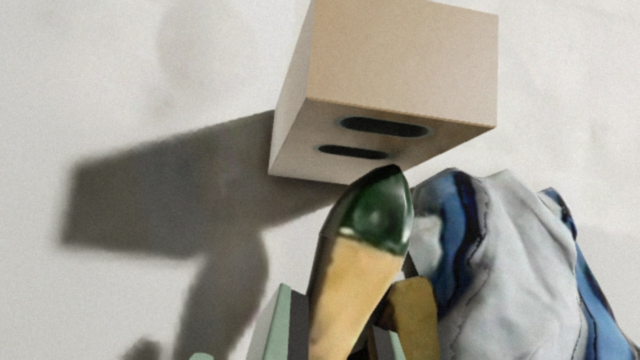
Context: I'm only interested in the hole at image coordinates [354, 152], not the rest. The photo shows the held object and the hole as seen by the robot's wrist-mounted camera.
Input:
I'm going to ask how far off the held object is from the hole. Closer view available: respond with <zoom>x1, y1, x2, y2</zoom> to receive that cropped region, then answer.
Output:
<zoom>240, 40, 560, 360</zoom>
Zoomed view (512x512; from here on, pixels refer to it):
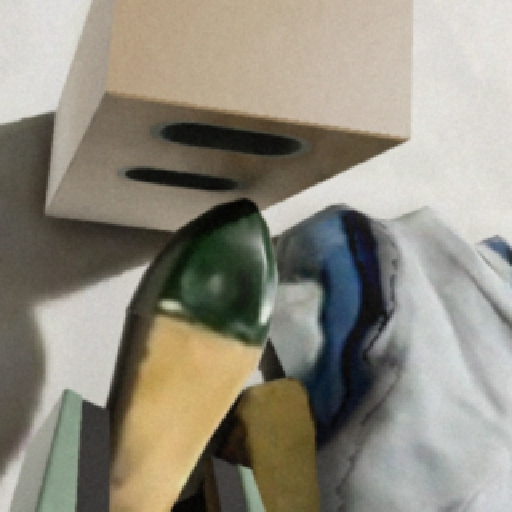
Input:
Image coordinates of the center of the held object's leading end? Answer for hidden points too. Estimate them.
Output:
(248, 201)
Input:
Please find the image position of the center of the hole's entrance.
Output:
(182, 180)
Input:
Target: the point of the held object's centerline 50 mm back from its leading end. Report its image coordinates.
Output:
(176, 373)
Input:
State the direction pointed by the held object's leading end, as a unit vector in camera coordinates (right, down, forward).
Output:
[0.41, -0.89, 0.22]
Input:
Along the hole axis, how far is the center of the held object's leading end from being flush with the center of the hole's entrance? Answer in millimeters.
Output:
2.6 mm
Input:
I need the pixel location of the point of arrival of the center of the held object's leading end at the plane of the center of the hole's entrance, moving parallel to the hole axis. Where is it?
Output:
(249, 192)
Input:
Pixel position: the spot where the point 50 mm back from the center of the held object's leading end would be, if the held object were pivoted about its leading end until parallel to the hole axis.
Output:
(237, 389)
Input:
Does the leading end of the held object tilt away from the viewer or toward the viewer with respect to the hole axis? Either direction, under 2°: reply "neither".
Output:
away
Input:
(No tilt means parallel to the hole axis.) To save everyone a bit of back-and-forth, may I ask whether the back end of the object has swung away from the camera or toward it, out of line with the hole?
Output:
Toward
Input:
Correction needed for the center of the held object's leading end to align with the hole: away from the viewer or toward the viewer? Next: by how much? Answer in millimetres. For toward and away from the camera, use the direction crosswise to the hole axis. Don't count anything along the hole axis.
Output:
toward, 9.3 mm
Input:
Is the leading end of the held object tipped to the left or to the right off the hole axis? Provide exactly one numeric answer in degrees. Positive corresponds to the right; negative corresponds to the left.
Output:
19
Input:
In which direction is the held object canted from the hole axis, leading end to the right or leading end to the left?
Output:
right
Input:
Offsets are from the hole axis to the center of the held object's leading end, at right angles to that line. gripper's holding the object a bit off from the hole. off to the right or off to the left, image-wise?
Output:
to the right
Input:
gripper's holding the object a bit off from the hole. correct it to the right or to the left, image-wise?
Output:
to the left
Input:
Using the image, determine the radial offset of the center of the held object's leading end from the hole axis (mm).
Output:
20.2 mm
